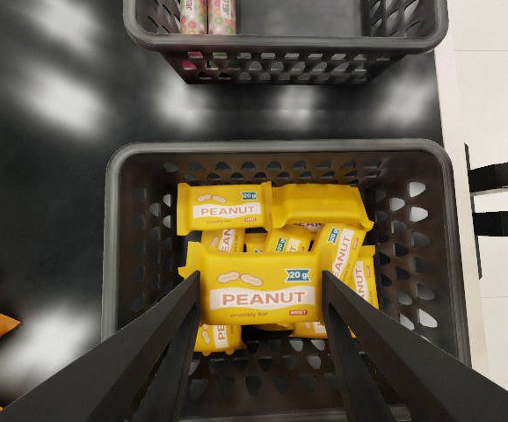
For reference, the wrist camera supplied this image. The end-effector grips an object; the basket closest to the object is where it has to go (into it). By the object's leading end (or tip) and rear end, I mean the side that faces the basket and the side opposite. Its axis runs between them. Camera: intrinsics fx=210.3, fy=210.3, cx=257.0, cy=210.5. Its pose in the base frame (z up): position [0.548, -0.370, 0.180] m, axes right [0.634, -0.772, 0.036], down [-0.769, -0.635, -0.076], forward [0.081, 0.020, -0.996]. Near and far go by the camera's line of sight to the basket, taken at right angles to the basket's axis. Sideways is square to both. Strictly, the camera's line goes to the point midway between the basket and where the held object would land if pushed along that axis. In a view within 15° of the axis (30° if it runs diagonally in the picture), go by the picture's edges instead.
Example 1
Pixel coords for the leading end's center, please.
(260, 282)
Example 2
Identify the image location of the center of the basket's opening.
(288, 277)
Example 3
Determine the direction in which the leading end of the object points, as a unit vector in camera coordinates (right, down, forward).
[-0.05, -0.04, 1.00]
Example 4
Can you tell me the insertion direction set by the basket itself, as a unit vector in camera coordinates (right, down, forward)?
[-0.04, 0.08, 1.00]
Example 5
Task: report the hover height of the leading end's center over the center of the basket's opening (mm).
3.7 mm
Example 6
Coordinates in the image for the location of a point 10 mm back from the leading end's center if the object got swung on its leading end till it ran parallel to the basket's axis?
(262, 287)
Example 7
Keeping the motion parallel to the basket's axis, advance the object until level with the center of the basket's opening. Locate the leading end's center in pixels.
(260, 280)
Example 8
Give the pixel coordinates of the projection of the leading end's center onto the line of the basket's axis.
(289, 278)
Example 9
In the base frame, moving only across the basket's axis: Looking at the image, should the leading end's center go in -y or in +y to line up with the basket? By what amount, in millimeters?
-y, 10.8 mm
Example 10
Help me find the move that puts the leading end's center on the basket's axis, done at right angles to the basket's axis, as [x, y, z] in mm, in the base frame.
[11.0, -10.8, 0.0]
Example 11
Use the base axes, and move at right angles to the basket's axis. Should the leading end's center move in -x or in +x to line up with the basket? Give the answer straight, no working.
+x
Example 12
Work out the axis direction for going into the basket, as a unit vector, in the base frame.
[0.00, 0.00, -1.00]
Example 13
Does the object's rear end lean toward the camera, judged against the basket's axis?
no
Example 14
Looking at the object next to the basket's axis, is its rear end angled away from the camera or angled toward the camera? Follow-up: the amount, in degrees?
away, 6°
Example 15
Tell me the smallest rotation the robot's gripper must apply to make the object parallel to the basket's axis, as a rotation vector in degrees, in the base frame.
[-5, 5, 0]
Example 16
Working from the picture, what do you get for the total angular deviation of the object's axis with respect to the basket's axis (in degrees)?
7°
